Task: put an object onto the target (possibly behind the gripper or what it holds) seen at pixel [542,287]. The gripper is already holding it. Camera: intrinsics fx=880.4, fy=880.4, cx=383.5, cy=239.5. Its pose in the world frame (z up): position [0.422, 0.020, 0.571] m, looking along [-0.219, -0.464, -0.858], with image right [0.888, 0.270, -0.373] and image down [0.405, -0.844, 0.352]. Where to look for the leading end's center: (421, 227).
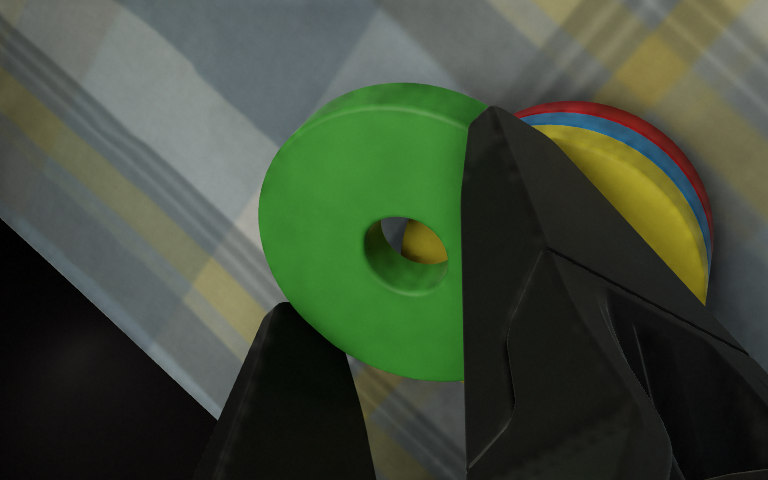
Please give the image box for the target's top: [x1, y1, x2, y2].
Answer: [399, 138, 703, 420]
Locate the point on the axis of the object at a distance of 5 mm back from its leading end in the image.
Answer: (410, 245)
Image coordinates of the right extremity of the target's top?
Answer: (705, 313)
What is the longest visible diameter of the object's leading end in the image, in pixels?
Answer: 312
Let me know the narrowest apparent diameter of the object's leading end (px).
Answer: 252
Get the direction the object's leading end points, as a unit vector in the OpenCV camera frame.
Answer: [0.34, -0.52, 0.79]
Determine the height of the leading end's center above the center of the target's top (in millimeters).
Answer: 4.6
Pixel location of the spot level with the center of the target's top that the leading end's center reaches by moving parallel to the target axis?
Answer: (432, 216)
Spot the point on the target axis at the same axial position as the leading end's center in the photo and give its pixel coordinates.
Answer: (535, 300)
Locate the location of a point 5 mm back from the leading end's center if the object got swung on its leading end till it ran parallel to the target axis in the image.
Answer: (409, 239)
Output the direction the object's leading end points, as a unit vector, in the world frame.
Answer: [-0.09, 0.16, -0.98]
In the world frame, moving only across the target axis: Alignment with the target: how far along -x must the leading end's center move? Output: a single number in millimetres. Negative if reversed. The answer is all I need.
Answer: -18.5
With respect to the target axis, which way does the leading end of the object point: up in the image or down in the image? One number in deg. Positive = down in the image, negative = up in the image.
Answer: -11
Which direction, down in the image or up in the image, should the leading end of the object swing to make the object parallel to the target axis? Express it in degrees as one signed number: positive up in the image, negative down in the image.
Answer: -11
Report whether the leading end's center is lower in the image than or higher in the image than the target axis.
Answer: higher
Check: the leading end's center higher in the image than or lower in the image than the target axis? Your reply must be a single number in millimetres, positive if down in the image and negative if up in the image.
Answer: -8.5
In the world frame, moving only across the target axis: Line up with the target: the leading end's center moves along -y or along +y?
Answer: -y
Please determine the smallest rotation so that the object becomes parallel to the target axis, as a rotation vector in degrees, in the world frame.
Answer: [-9, -5, 0]
